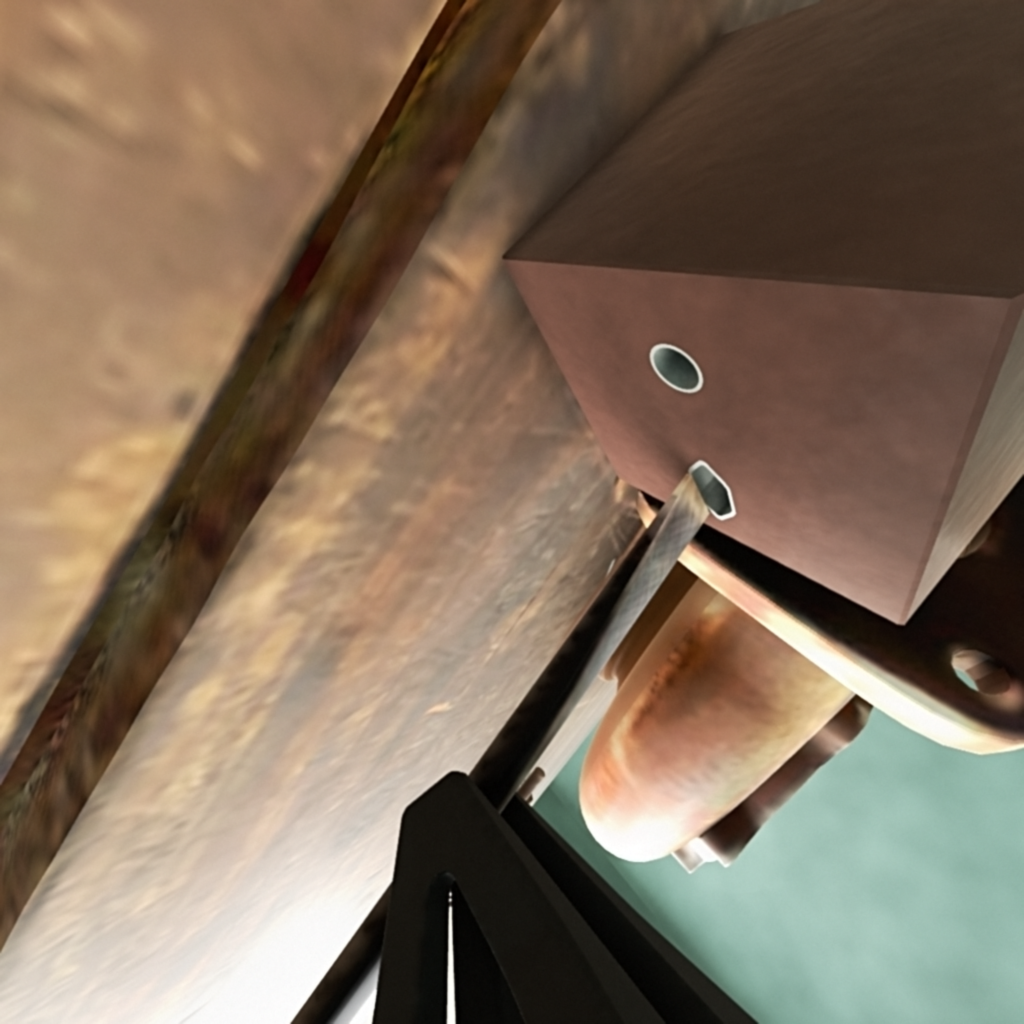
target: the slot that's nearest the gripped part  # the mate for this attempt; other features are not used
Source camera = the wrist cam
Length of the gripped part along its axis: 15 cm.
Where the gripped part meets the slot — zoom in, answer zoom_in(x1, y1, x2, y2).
zoom_in(420, 380, 730, 690)
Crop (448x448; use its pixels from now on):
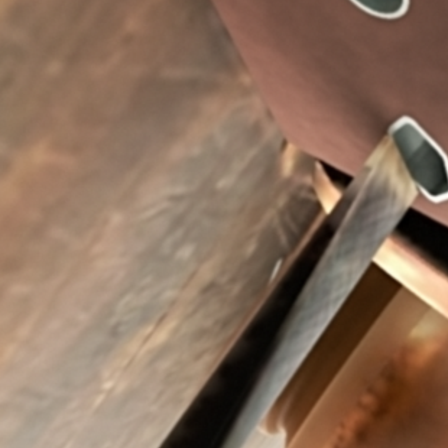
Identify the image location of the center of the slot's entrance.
x=421, y=162
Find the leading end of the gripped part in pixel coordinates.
x=402, y=165
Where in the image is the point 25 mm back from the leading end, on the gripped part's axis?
x=305, y=301
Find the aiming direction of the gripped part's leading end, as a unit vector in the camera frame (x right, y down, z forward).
[0.60, -0.79, 0.09]
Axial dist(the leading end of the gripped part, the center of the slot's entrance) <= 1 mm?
yes
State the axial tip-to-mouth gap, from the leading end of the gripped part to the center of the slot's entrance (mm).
0.9
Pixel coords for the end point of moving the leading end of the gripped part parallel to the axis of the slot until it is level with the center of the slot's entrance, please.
x=406, y=161
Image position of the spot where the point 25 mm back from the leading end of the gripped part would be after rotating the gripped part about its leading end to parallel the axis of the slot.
x=292, y=291
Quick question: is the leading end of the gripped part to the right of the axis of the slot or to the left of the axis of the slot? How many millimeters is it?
1.7 mm left
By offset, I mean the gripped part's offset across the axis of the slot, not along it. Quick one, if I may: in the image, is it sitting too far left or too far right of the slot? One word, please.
left
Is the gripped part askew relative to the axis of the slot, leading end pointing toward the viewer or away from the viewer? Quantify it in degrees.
1.7° toward
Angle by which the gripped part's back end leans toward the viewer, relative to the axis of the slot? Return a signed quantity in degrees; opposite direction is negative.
-1.7
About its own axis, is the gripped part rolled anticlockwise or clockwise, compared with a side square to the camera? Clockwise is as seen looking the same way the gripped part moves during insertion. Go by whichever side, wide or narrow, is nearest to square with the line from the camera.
anticlockwise
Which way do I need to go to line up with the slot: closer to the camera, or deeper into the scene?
Closer to the camera.
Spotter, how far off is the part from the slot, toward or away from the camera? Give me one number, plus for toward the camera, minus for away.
-2.9 mm
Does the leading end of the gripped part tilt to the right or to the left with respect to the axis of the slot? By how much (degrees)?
5.3° left
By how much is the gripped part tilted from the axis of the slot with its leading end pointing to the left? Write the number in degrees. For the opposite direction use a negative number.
+5.3
